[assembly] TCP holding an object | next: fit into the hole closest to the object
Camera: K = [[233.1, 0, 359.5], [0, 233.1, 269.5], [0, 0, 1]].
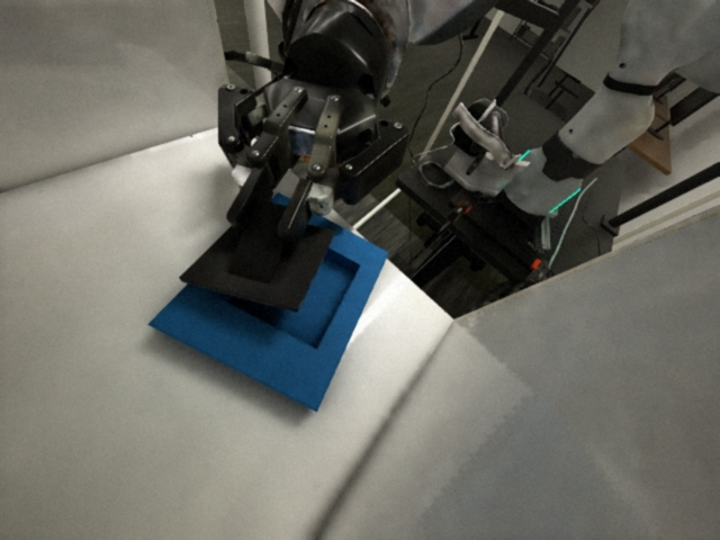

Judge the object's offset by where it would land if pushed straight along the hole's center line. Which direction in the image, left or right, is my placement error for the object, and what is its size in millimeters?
Left, 17.8 mm

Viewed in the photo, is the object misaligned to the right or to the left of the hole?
Left

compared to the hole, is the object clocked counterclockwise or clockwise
counterclockwise

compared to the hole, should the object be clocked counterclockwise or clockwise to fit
clockwise

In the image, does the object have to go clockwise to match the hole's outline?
Yes.

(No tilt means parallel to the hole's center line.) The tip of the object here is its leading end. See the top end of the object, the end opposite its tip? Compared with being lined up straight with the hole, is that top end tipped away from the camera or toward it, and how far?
Away from the camera, 15 degrees.

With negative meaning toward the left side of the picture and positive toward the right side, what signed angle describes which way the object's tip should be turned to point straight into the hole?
-6°

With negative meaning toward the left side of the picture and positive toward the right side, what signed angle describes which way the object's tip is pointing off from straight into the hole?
+6°

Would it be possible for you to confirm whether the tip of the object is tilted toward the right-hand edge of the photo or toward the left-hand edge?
It is tilted toward the right-hand edge.

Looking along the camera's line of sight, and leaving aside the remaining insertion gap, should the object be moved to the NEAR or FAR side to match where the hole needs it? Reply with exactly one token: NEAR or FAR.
NEAR

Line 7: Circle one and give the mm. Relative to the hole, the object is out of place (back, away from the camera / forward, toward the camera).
Back, away from the camera, 10.6 mm

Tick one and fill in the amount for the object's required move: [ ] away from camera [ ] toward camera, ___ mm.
Toward camera, 10.6 mm
